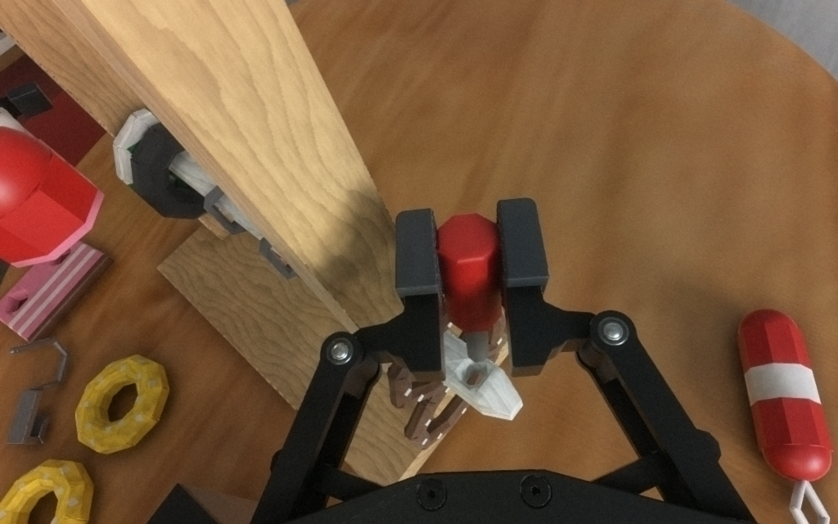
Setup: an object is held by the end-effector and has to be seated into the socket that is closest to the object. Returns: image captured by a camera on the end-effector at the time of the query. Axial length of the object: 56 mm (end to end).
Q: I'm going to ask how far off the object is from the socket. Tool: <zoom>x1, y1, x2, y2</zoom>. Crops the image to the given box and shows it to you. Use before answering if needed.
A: <zoom>440, 310, 550, 420</zoom>
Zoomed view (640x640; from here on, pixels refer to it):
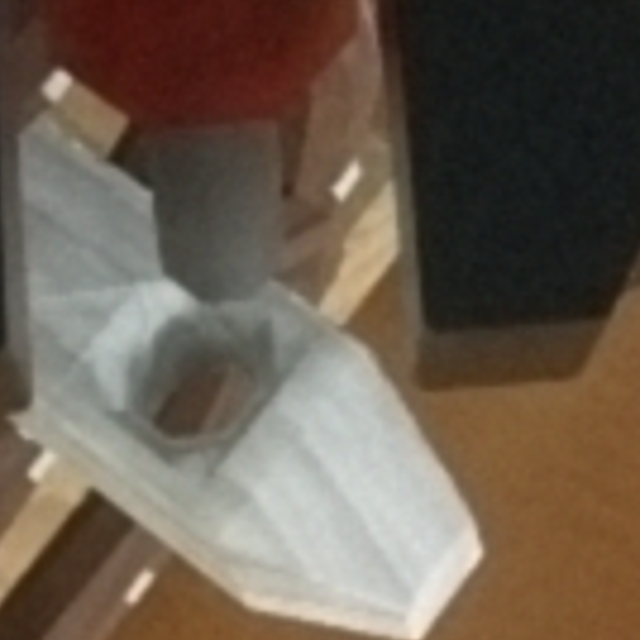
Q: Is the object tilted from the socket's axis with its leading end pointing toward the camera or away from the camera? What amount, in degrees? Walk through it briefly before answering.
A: Leading end at (223, 281)
20 mm back along its center line: (205, 80)
If it were straight, that would be at (158, 119)
The difference has a component of 19.0 px away from the camera
At about 20.74 px/mm, that's 19.0 / 20.74 = 0.9 mm
Its top leans asin(0.9 / 20) = 3° that way, so its leading end points toward the camera
So: 3 deg toward
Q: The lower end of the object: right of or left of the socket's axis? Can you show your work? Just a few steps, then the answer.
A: Leading end at (223, 281), socket at (185, 363)
Gap along the axis ≈ 10.4 mm
Pushed straight in, it lands at (252, 351)
Its miss has a component of 66.1 px right
Scale that way ≈ 18.96 px/mm
Offset = 66.1 / 18.96 = 3.5 mm
So: right
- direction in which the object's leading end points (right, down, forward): [0.14, 0.60, 0.79]
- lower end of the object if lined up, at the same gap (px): (153, 294)
